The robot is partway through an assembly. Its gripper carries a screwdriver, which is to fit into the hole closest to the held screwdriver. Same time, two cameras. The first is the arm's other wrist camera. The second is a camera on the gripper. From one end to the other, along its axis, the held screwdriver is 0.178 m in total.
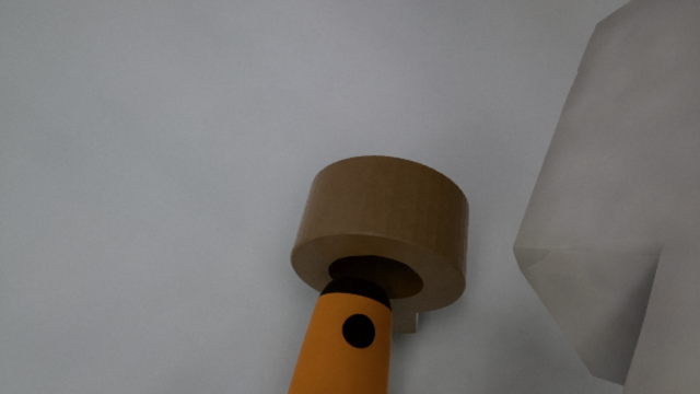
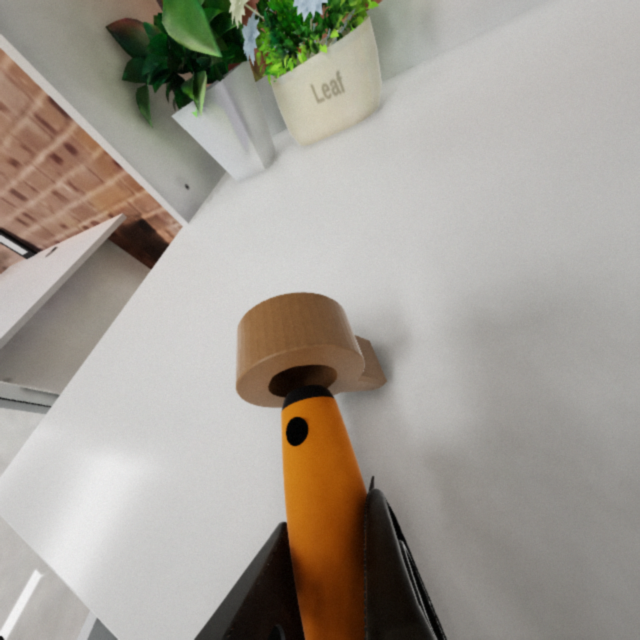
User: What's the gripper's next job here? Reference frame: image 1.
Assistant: Shift the screwdriver 4 mm right and 6 mm to the near side. Then slide it straight in.
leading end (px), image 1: [358, 288]
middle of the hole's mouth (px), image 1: [375, 279]
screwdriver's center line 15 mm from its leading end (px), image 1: [348, 338]
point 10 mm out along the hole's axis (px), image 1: [369, 312]
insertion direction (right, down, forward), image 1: [0.19, -0.81, 0.56]
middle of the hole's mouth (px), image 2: [303, 382]
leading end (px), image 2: [306, 393]
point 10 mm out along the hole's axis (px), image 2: [308, 408]
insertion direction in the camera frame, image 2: [-0.22, -0.75, 0.62]
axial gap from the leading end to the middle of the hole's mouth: 1 mm
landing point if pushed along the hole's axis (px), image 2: [305, 389]
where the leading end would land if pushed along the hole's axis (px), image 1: [358, 284]
